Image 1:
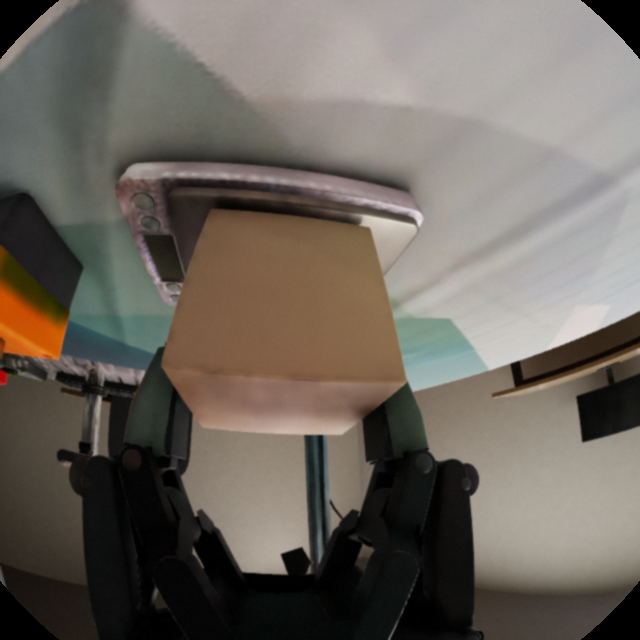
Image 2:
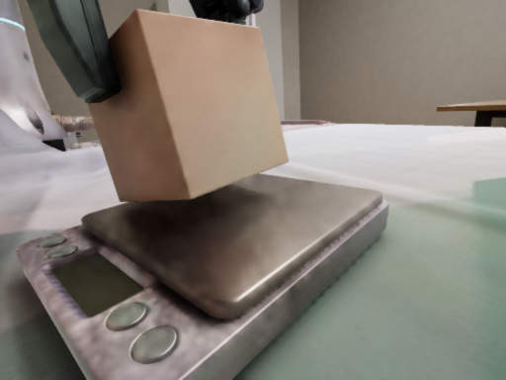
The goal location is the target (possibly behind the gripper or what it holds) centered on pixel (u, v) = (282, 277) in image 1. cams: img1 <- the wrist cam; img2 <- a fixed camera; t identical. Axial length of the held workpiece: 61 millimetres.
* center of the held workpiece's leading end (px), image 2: x=204, y=182

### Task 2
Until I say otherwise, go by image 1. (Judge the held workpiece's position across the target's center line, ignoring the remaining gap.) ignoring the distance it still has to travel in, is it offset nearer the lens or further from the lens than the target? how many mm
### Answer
nearer the lens, 17.1 mm
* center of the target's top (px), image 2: x=233, y=203
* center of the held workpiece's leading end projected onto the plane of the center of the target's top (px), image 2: x=206, y=198

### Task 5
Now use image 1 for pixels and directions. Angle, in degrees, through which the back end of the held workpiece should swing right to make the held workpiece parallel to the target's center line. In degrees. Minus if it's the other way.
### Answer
1

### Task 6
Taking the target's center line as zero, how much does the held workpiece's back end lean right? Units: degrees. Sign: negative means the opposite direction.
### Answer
-1
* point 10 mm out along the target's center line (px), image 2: x=231, y=181
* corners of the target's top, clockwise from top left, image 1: x=161, y=193, x=425, y=226, x=347, y=322, x=196, y=313

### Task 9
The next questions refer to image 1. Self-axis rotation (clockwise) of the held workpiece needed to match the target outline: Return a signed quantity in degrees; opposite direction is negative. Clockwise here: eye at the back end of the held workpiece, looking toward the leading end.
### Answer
2

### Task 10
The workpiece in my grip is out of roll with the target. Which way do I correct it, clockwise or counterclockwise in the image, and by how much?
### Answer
Clockwise, by 2°.
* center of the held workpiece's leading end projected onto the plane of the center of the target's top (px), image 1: x=283, y=256
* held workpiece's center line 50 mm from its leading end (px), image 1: x=279, y=383
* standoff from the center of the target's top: 8.2 mm
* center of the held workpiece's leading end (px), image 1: x=282, y=272

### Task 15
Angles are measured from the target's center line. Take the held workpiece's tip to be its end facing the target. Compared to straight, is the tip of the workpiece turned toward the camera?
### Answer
No

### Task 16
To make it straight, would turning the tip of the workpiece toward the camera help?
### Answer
Yes
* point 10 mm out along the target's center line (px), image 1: x=282, y=295
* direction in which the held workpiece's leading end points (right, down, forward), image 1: [-0.05, -0.83, 0.56]
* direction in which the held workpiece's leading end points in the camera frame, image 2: [0.23, 0.96, 0.18]
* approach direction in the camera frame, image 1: [-0.04, -0.92, 0.40]
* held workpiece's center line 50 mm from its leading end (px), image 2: x=175, y=75

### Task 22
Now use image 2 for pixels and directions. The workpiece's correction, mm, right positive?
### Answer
12.2 mm

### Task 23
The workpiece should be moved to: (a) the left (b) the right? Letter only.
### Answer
b
